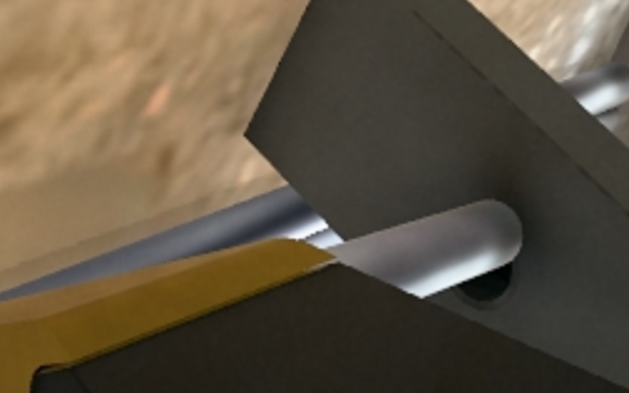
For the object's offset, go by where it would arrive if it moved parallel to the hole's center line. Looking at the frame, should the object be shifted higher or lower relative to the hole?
Lower

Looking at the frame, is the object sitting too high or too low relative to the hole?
Too high

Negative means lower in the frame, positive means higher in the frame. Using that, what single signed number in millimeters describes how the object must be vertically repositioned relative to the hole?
-3.9 mm

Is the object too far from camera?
No

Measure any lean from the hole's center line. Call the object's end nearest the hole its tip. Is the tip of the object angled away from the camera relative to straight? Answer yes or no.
yes
